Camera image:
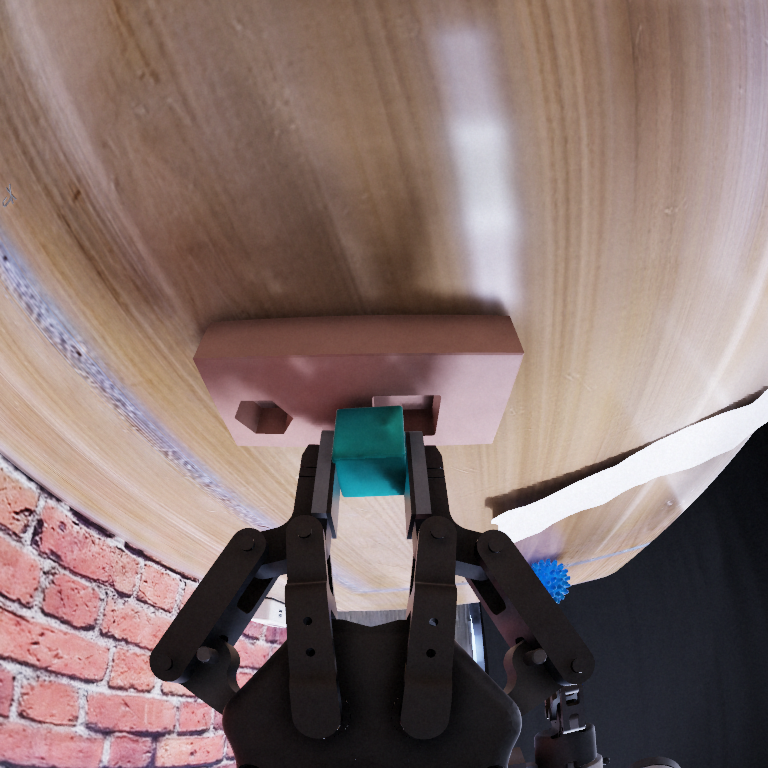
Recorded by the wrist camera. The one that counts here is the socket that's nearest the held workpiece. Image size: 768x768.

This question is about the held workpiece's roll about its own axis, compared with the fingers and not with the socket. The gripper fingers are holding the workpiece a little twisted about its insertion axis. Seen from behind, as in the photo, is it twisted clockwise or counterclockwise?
Counterclockwise
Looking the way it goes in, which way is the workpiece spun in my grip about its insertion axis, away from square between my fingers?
Counterclockwise
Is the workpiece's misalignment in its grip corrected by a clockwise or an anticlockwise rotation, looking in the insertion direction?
Clockwise
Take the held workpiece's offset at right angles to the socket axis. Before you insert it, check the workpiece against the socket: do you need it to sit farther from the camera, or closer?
Closer
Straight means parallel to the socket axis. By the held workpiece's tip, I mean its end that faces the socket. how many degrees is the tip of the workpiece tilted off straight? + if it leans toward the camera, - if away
-6°
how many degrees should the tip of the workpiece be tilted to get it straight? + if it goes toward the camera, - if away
+6°
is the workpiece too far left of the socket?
yes
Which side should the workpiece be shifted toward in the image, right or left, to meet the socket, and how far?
Right, 14.2 mm
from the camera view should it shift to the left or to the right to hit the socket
to the right
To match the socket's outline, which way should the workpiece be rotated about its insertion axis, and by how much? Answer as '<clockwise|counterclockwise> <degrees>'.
clockwise 3
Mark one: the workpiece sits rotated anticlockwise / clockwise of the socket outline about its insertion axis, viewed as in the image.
anticlockwise
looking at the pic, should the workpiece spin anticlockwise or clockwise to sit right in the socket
clockwise
